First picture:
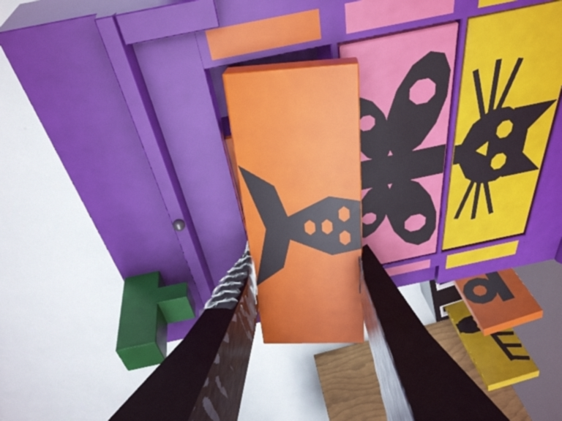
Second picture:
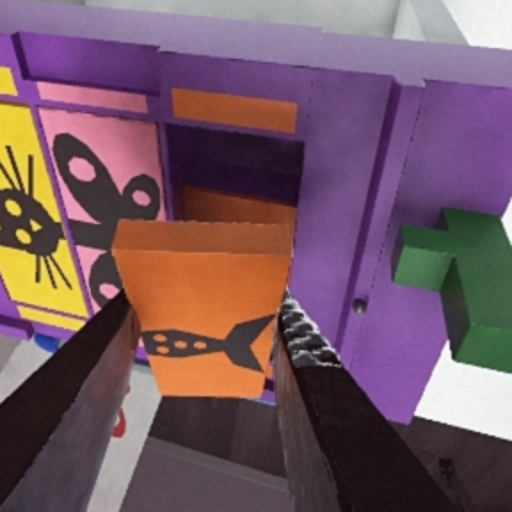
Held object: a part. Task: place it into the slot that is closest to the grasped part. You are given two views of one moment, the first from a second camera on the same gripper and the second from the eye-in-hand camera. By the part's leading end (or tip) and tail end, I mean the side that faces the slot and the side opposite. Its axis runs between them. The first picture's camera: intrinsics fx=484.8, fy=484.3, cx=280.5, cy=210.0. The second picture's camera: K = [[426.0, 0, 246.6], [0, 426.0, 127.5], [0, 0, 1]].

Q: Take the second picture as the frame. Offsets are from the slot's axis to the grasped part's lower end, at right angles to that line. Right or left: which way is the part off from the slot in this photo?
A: It's off to the left.
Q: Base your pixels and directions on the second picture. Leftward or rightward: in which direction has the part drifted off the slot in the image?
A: Leftward
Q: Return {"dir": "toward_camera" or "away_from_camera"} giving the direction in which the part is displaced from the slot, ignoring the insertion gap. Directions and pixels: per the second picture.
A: {"dir": "away_from_camera"}
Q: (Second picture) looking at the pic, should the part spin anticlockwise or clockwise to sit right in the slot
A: anticlockwise
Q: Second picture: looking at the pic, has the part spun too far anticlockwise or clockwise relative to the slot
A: clockwise
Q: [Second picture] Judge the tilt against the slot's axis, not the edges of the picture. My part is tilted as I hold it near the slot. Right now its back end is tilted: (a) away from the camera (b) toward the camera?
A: a
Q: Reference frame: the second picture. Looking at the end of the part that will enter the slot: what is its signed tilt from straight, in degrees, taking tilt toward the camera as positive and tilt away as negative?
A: 9.1°
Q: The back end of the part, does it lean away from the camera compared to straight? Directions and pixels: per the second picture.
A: Yes
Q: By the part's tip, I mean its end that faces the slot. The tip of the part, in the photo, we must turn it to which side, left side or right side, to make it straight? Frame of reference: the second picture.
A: right
